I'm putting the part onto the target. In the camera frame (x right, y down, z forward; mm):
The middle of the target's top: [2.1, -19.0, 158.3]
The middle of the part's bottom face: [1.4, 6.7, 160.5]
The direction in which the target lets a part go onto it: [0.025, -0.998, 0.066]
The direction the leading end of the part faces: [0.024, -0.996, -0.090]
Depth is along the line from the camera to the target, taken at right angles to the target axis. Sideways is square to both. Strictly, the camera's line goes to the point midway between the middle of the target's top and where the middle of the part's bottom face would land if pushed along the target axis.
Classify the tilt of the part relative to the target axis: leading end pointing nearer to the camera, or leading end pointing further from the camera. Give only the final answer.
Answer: nearer
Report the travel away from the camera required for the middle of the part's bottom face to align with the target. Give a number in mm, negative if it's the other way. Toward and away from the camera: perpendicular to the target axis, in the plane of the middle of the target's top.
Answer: -4
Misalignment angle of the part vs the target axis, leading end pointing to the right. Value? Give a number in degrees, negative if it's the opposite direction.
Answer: 0
